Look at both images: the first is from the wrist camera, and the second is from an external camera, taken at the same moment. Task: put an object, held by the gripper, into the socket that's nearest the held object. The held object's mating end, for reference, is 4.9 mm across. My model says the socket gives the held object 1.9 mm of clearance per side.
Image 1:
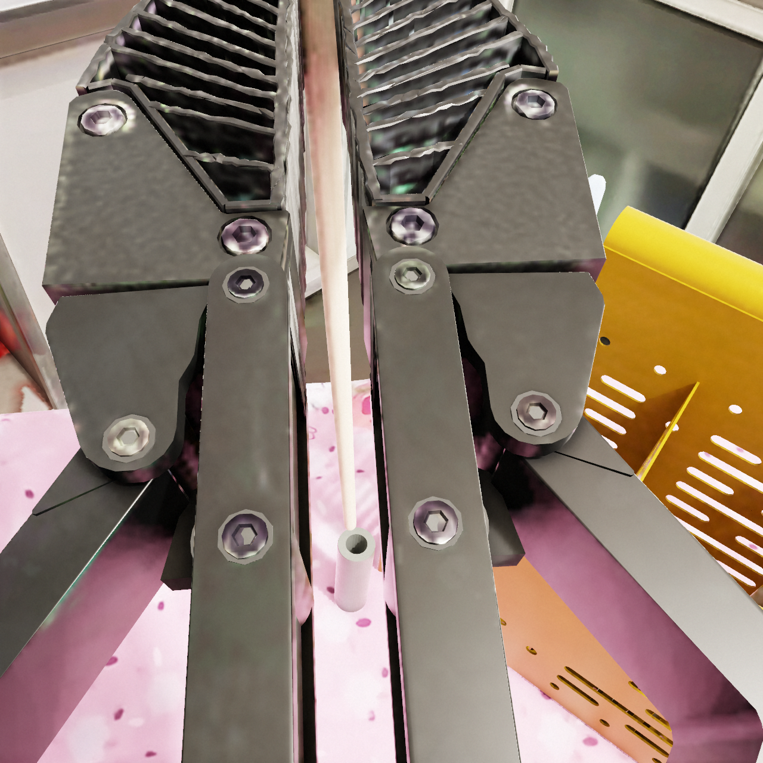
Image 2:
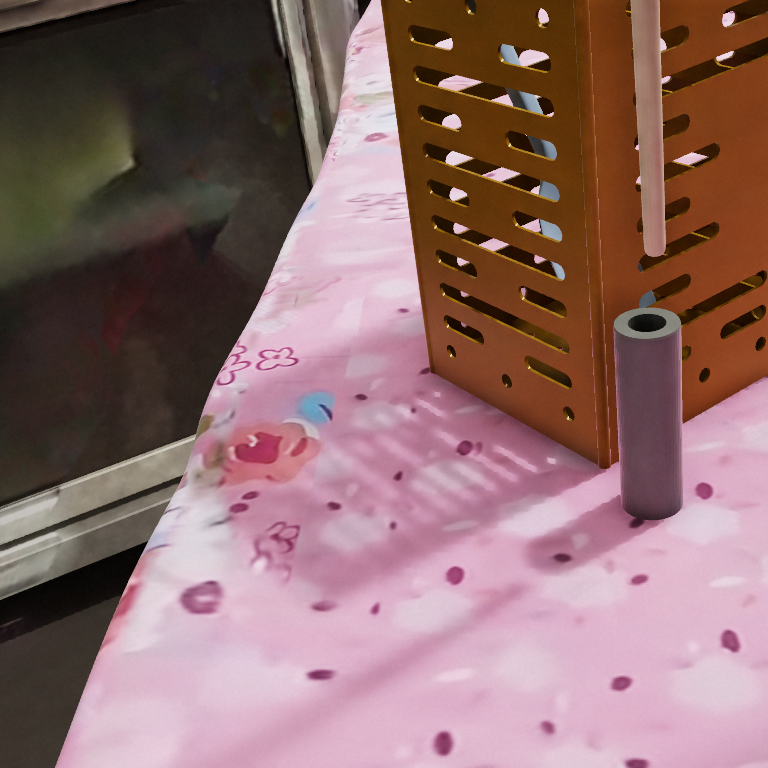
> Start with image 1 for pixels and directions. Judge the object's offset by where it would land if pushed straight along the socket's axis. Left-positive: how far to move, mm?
-3.1 mm
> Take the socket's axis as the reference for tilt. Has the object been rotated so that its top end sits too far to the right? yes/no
no
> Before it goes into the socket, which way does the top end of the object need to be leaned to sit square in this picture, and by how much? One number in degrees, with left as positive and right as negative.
-4.4°
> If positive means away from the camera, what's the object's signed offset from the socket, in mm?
-2.8 mm
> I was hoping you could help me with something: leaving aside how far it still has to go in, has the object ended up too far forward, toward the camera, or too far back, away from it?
forward
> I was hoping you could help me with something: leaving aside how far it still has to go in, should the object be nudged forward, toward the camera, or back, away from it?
back
